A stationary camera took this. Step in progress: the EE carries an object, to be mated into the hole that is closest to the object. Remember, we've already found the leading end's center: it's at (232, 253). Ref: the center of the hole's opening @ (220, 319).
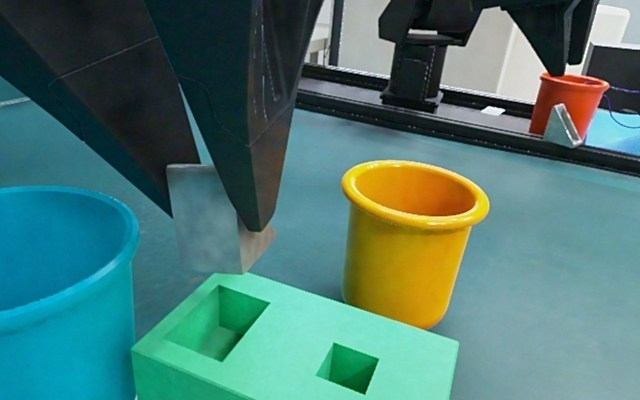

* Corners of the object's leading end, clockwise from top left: (181, 271), (223, 235), (275, 237), (242, 276)
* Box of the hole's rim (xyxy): [161, 284, 271, 362]
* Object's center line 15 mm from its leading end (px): (226, 206)
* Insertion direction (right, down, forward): [-0.09, 0.89, 0.44]
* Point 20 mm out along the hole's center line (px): (219, 264)
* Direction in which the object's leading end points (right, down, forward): [0.05, 0.95, 0.30]

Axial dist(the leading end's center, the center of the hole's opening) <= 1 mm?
No
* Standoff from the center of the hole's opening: 1.9 cm
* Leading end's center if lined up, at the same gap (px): (219, 267)
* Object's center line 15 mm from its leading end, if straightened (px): (232, 209)
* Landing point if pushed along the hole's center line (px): (232, 303)

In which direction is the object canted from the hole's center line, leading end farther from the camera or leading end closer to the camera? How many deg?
Closer, 9.8°

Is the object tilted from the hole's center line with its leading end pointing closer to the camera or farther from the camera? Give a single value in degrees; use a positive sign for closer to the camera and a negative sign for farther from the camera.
9.8

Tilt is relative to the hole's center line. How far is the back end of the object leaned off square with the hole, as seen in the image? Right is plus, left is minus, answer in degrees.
-5.9°

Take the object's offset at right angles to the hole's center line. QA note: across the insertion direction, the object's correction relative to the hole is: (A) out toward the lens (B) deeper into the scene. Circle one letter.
A

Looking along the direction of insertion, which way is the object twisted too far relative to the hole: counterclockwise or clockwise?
counterclockwise

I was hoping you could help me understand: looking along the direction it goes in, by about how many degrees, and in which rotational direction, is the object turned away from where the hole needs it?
8.2° counterclockwise

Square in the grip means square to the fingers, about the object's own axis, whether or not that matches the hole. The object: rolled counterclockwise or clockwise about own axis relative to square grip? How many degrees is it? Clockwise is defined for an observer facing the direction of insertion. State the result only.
Counterclockwise, 5.4°
